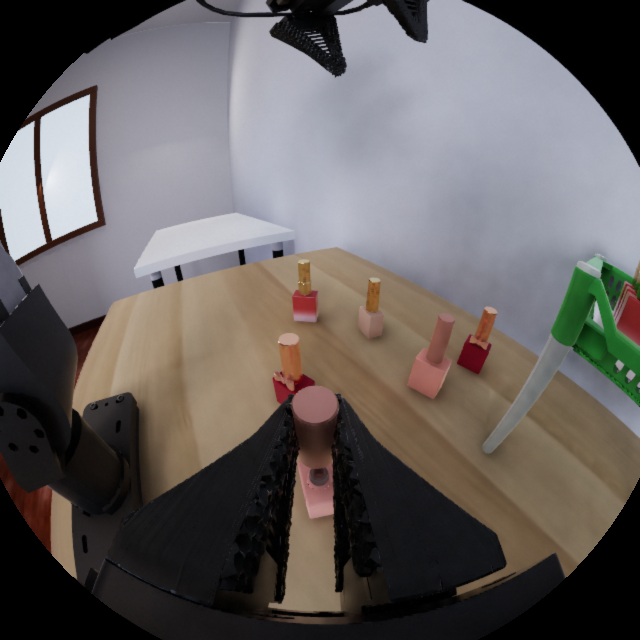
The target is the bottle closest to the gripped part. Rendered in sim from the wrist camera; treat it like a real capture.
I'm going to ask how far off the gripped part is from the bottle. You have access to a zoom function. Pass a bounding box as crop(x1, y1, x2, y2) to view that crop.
crop(250, 390, 370, 510)
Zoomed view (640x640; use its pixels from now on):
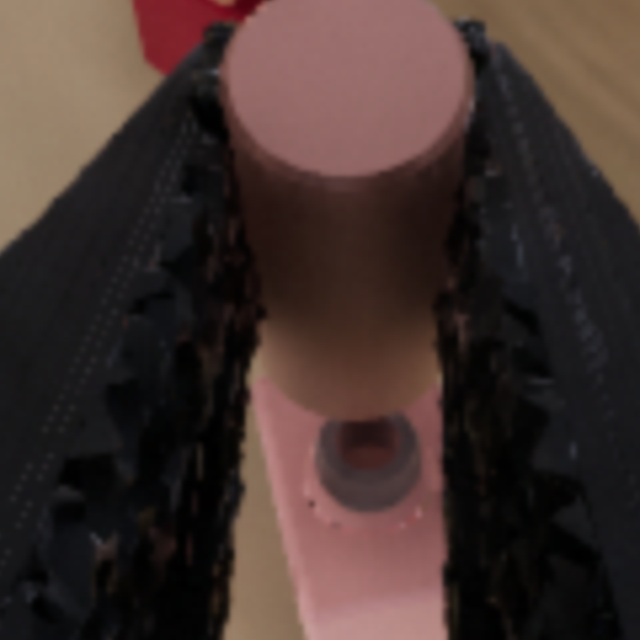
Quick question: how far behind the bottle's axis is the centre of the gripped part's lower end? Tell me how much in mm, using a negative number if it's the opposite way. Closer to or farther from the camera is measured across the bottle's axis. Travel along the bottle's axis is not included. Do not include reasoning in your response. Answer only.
-0.3
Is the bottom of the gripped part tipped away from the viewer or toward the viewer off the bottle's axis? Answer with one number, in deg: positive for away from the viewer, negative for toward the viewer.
6.4
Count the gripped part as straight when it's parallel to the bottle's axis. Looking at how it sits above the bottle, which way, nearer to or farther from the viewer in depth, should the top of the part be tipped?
Away from the viewer
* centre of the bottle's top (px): (367,441)
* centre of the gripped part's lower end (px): (353,330)
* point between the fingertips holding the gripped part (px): (354,92)
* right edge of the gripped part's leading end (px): (452,324)
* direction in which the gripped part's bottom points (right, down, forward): [0.00, 0.78, 0.62]
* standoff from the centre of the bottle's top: 27.6 mm
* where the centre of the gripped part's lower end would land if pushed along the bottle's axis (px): (360,444)
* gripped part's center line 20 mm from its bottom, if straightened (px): (346,212)
